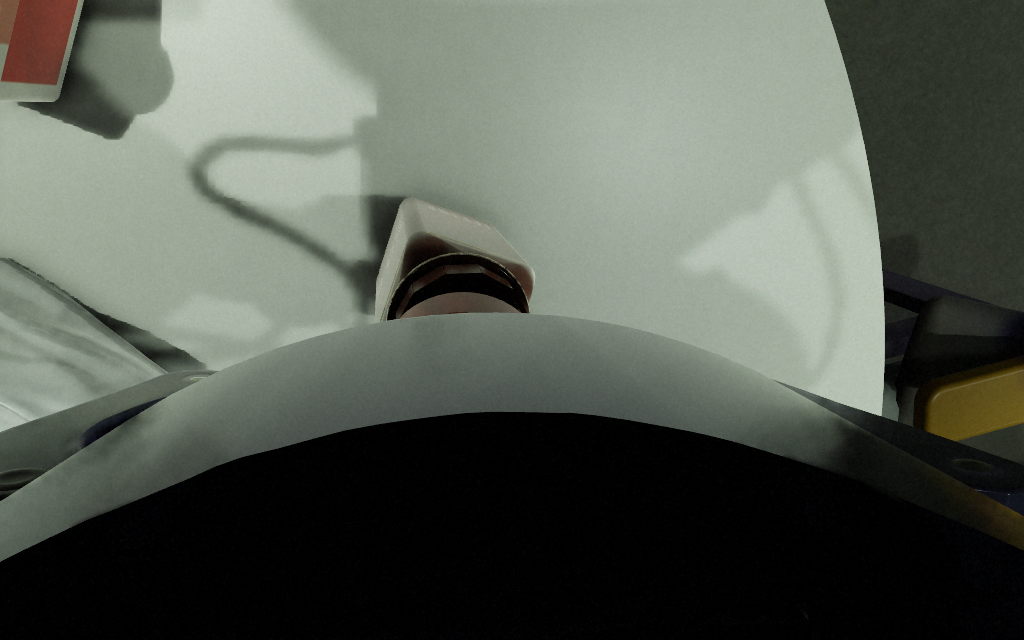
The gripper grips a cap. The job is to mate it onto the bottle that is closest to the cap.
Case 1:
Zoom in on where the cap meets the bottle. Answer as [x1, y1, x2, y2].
[320, 200, 600, 480]
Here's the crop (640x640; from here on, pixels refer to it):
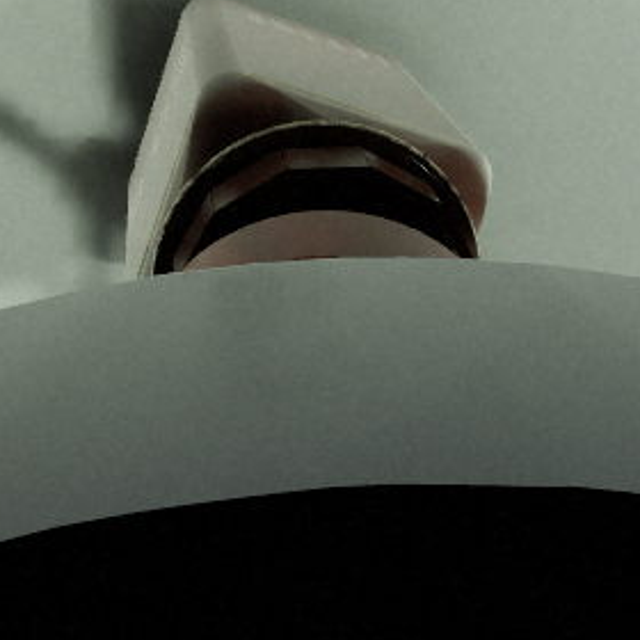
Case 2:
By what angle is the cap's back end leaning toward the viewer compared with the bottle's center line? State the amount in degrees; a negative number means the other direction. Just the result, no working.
-1
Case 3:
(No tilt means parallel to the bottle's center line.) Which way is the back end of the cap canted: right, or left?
It's canted left.
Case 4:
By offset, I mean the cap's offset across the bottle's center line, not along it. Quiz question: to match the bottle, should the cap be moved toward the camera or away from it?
Toward it
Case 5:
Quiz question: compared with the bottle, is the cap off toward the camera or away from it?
Away from it
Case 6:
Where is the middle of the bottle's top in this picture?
(330, 317)
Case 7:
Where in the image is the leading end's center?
(327, 390)
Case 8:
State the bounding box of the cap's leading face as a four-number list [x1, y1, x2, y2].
[134, 209, 517, 554]
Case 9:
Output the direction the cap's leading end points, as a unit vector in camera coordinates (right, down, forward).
[-0.07, -0.37, 0.93]
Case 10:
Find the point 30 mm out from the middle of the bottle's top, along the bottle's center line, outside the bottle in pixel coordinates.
(365, 416)
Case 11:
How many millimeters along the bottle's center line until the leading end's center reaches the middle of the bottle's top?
10 mm
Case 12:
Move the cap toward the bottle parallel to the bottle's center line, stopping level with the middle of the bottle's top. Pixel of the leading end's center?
(317, 357)
